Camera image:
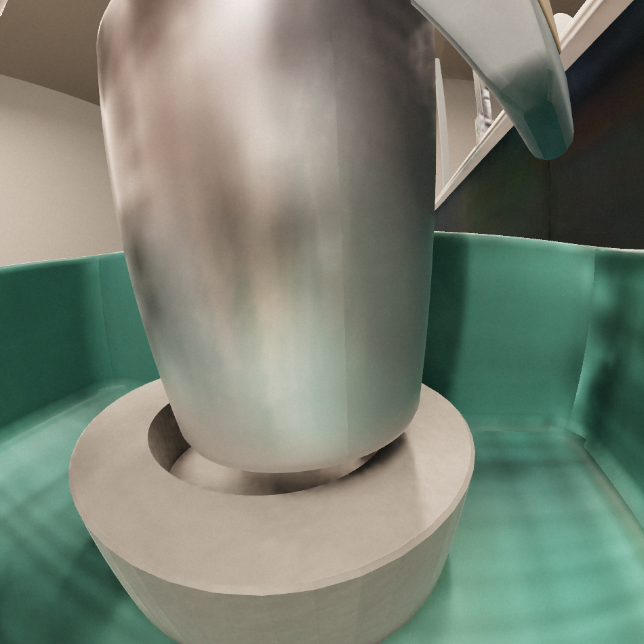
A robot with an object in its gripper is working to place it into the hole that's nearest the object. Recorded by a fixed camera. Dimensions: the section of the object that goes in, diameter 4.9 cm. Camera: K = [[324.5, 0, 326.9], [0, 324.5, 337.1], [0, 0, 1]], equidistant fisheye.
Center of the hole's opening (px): [266, 415]
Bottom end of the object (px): [300, 416]
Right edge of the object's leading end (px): [406, 399]
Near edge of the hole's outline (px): [266, 495]
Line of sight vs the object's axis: 68°
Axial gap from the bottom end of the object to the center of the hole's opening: 4 mm
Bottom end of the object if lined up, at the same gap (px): [264, 398]
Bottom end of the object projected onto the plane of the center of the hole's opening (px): [301, 435]
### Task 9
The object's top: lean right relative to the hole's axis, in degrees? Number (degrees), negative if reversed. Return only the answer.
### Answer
-4
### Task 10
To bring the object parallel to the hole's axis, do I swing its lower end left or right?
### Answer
Left
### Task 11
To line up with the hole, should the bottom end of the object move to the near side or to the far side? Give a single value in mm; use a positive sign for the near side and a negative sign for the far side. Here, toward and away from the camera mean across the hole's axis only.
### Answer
-10
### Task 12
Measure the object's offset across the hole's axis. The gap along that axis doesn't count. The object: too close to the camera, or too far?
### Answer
Too close
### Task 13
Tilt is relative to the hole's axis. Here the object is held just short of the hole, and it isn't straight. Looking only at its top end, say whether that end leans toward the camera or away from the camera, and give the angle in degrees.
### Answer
Away from the camera, 6°
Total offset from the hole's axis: 12 mm
